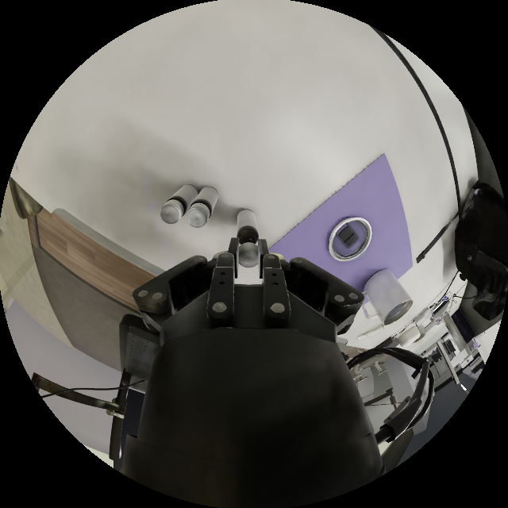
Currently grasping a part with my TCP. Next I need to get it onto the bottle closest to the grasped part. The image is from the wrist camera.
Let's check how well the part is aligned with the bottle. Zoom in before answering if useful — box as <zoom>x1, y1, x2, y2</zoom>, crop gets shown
<zoom>200, 180, 300, 280</zoom>
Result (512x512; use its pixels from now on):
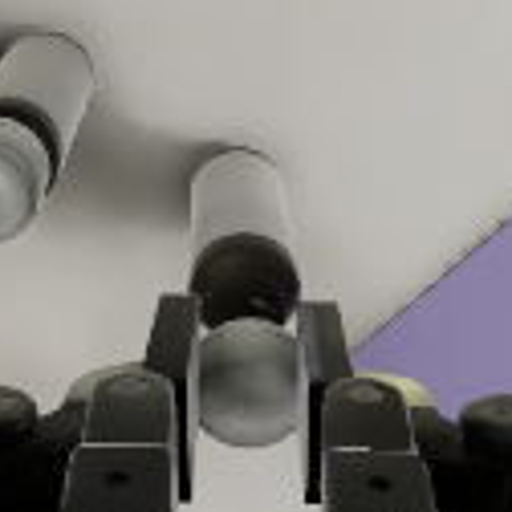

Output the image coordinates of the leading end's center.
(249, 363)

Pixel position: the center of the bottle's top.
(246, 316)

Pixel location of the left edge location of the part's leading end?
(194, 365)

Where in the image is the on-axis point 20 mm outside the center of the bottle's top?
(250, 372)

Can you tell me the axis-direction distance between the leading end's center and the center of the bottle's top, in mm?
14.3 mm

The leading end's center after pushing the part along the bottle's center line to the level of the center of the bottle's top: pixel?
(246, 324)

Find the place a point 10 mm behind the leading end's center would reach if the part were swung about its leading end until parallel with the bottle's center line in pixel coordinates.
(252, 394)

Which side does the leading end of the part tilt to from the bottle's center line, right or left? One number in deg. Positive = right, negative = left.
3

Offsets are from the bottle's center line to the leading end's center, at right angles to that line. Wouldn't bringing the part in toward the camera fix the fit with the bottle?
Yes

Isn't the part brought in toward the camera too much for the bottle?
No
